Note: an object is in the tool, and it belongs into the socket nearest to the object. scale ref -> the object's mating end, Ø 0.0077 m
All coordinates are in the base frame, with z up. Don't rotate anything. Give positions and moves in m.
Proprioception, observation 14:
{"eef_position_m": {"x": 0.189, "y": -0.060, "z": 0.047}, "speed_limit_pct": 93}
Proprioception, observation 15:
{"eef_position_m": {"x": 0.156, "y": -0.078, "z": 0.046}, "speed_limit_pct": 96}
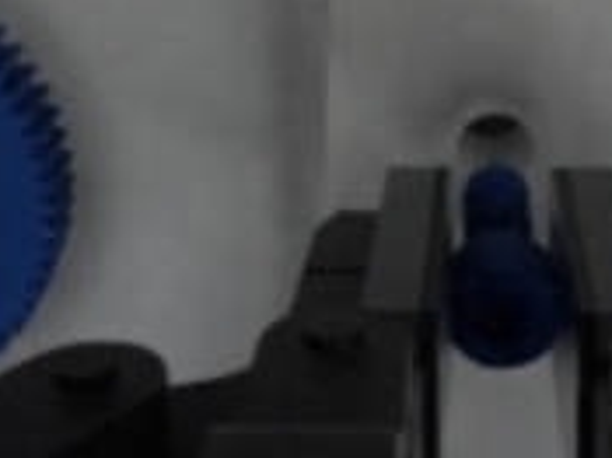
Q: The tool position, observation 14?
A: {"x": 0.189, "y": -0.060, "z": 0.047}
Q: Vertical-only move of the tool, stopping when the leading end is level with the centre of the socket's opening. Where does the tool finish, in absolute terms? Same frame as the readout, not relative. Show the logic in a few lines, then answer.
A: Now at {"x": 0.156, "y": -0.078, "z": 0.046}
Move by {"x": 0.000, "y": 0.000, "z": -0.004}
x: 0.156 + 0.000 = 0.156
y: -0.078 + 0.000 = -0.078
z: 0.046 - 0.004 = 0.042
Answer: {"x": 0.156, "y": -0.078, "z": 0.042}
